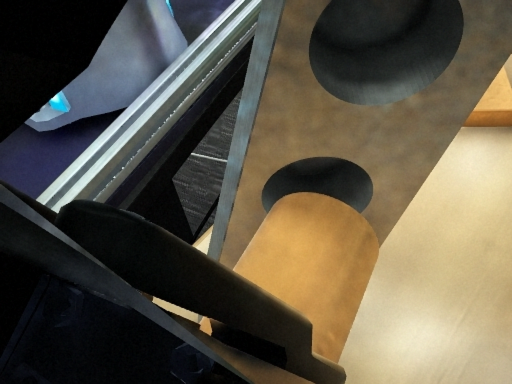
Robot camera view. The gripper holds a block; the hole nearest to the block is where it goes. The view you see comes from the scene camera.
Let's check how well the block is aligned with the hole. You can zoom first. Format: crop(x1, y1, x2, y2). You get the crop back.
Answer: crop(180, 100, 430, 350)
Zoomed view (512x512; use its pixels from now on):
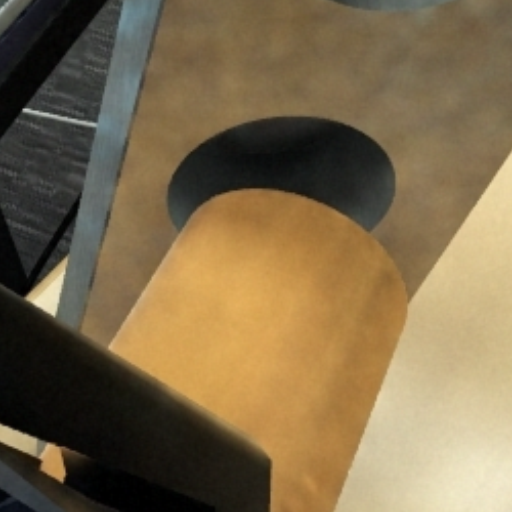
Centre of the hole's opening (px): (280, 197)
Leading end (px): (291, 278)
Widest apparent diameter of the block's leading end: 240 px
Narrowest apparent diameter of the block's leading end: 152 px
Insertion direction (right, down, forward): [-0.01, -0.76, 0.65]
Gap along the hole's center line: 17.0 mm
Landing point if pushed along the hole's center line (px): (281, 197)
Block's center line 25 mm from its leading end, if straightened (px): (307, 420)
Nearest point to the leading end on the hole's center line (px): (289, 279)

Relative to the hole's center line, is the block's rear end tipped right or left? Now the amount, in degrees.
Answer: Left, 25°

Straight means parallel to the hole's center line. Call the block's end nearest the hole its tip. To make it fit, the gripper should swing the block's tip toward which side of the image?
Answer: Left

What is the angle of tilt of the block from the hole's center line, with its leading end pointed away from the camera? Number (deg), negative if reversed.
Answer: 9

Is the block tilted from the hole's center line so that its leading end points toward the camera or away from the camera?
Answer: Away
